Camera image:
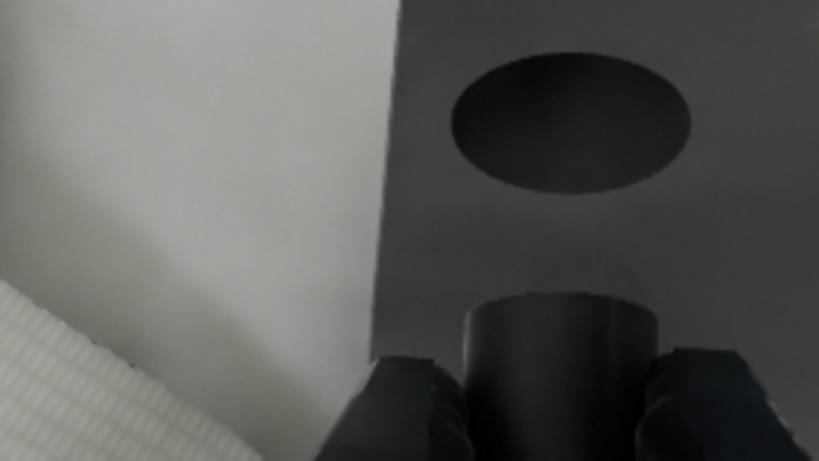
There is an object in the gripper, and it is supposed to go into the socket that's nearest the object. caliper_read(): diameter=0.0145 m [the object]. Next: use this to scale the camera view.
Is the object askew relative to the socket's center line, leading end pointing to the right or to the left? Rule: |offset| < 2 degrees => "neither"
neither
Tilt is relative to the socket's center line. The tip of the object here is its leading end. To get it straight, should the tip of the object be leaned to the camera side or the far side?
Lean it 14° to the far side.
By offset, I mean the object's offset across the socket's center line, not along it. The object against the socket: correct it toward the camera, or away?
toward the camera
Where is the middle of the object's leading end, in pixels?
(563, 317)
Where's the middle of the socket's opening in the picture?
(571, 127)
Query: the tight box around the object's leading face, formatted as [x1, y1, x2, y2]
[466, 290, 659, 342]
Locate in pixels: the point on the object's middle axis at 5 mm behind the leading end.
(561, 385)
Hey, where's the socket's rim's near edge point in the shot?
(571, 52)
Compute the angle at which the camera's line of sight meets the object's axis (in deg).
75 degrees
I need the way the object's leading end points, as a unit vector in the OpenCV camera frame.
[0.01, -0.88, 0.48]
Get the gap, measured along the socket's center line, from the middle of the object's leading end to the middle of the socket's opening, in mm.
15 mm
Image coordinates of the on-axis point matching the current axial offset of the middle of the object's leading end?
(571, 299)
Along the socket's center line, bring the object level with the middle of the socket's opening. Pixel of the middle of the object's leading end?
(563, 146)
